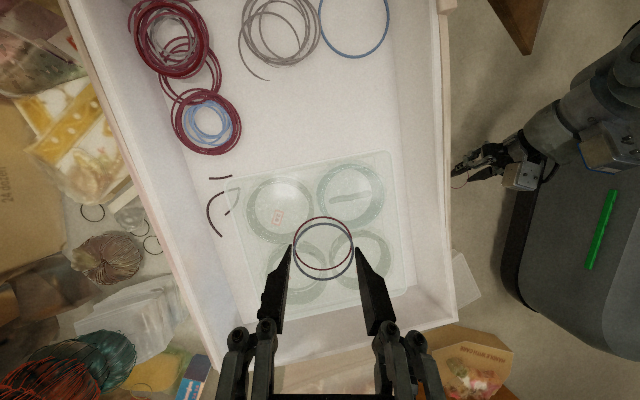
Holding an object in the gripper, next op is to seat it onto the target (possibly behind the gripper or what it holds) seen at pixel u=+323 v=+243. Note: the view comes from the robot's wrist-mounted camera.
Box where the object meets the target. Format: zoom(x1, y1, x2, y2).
zoom(100, 50, 450, 400)
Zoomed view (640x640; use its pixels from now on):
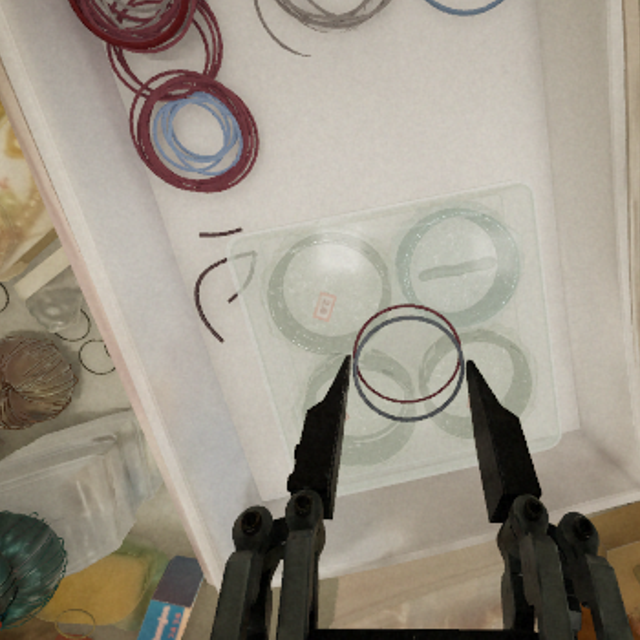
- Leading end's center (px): (409, 369)

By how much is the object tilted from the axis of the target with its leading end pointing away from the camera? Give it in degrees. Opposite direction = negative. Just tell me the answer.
3

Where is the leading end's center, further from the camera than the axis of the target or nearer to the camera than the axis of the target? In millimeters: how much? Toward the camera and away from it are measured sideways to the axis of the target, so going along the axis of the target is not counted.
Nearer, 1 mm

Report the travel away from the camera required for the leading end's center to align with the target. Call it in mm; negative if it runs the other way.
1
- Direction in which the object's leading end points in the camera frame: [-0.05, -0.15, 0.99]
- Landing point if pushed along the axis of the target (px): (405, 352)
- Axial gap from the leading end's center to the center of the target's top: 18 mm
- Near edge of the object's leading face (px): (397, 316)
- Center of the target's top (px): (408, 353)
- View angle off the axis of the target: 24°
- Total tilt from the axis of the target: 3°
